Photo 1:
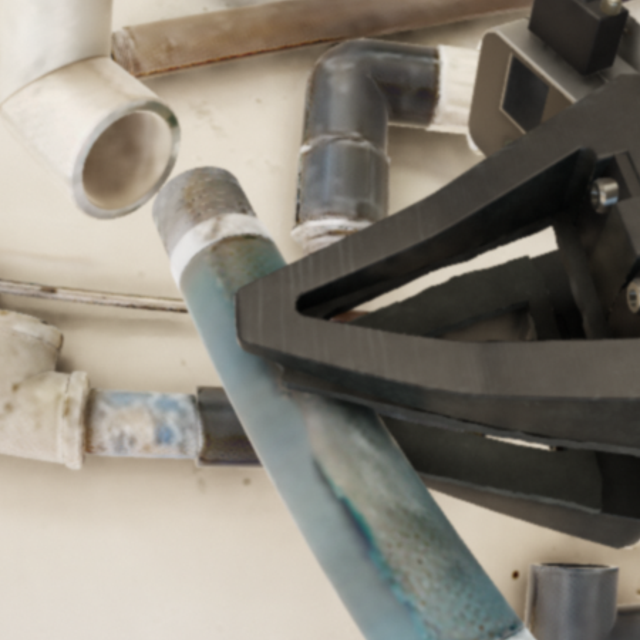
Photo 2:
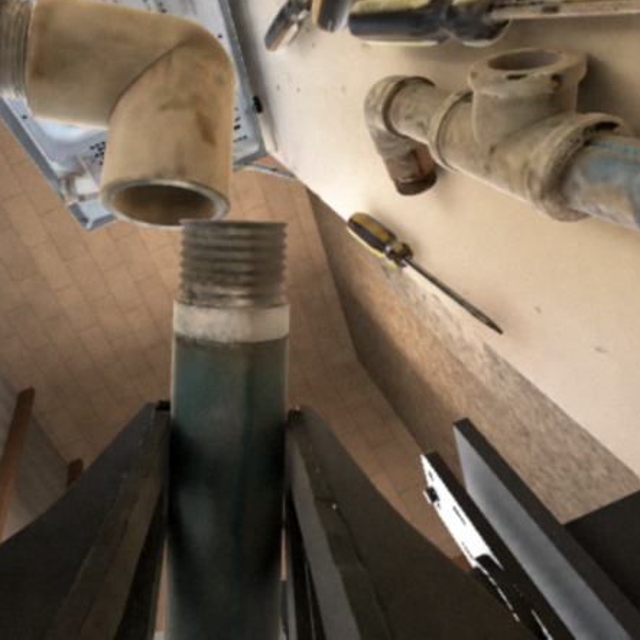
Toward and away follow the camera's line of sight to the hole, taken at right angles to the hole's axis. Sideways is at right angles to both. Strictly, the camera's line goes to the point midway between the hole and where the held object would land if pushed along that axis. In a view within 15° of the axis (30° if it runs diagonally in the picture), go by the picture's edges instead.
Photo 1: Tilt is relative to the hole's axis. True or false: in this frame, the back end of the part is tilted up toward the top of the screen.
False

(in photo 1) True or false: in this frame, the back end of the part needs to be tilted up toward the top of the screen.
True

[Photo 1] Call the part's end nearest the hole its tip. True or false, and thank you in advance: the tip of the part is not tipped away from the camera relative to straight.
False

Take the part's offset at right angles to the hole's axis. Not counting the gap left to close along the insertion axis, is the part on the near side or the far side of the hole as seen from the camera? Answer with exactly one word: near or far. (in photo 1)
far

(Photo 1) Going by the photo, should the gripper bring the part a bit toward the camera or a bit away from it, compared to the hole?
A bit toward the camera, 17.4 mm.

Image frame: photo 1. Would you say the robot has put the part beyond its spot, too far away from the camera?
Yes
